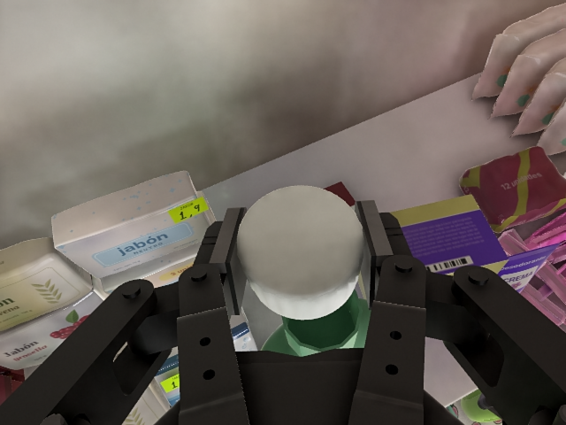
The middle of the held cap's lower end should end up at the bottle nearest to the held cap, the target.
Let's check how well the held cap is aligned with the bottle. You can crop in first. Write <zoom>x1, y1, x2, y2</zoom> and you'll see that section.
<zoom>210, 190, 420, 400</zoom>
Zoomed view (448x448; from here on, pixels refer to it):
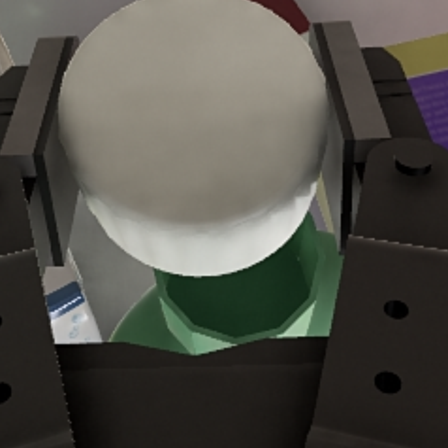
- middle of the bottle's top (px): (236, 255)
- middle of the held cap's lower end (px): (199, 165)
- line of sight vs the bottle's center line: 18°
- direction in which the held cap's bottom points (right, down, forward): [0.08, 0.41, 0.91]
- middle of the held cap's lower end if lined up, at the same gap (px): (236, 198)
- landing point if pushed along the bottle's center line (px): (205, 225)

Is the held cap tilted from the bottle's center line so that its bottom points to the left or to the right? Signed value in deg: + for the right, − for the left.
0

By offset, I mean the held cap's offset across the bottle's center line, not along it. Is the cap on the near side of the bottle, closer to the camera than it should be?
No

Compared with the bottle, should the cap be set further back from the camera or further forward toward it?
Further forward

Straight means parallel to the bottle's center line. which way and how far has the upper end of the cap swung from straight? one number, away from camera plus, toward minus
-7°

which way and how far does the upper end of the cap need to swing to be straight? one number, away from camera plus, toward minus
+7°

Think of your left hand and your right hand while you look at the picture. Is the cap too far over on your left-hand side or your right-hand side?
It's too far over on the left-hand side.

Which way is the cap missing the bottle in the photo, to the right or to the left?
It's missing it to the left.
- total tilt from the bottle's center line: 7°
